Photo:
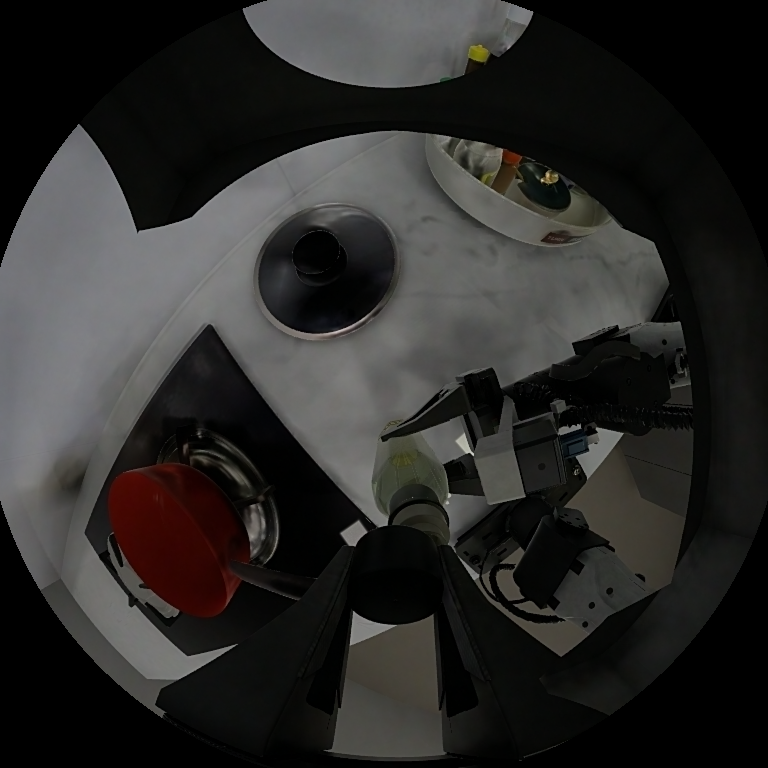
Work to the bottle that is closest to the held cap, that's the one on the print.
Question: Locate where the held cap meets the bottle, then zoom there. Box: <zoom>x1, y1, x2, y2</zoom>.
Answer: <zoom>310, 490, 470, 650</zoom>
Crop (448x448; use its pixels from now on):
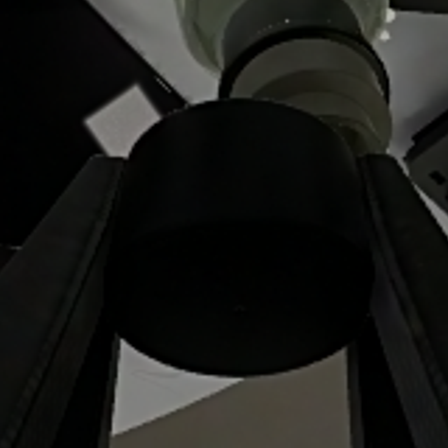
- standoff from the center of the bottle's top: 7.9 mm
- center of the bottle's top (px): (319, 170)
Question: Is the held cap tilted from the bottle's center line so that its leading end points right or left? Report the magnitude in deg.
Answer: right, 1.5°
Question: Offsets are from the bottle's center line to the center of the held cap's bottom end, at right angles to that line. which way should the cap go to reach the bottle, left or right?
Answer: right
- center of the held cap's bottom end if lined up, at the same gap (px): (325, 202)
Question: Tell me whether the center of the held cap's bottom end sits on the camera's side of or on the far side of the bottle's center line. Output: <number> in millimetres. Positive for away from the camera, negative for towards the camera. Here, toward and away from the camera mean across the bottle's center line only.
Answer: -4.8
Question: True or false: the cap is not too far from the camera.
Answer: True
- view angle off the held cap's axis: 42.6°
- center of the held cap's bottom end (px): (239, 184)
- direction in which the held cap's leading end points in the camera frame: [0.03, -0.12, 0.99]
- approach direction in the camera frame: [0.02, 0.00, 1.00]
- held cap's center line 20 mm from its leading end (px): (239, 297)
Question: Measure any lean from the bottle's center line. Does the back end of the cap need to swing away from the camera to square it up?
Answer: No
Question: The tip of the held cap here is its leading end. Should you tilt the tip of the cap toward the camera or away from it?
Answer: away
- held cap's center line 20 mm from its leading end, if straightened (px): (242, 284)
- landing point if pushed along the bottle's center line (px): (239, 153)
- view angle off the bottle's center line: 35.4°
